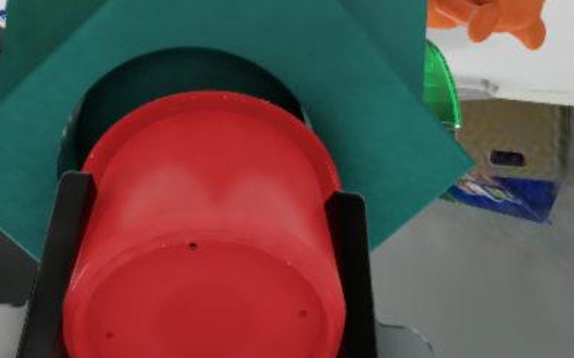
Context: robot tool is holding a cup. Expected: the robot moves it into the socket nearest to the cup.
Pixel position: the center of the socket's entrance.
x=190, y=174
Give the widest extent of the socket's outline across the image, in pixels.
262
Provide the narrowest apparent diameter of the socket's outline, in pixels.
241
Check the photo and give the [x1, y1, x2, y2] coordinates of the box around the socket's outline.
[57, 46, 318, 289]
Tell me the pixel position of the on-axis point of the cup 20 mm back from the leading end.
x=208, y=257
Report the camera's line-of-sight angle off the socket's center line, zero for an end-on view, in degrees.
24
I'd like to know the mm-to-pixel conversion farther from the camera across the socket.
3.3
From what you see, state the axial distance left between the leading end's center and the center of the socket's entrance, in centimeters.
1.0
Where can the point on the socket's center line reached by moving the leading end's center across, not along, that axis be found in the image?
x=189, y=189
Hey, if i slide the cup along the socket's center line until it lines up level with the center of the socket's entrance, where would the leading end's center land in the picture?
x=210, y=190
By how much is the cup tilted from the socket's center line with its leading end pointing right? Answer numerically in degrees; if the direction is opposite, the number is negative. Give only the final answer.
1
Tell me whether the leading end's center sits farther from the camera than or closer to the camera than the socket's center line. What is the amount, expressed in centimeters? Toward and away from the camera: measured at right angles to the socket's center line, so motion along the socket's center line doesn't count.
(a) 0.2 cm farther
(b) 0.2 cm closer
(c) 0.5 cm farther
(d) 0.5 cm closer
c
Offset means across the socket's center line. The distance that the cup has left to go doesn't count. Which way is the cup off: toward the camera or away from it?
Away from the camera, 5 mm.
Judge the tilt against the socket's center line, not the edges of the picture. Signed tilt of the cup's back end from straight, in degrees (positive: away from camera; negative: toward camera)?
+9°
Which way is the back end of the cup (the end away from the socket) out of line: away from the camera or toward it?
Away from the camera
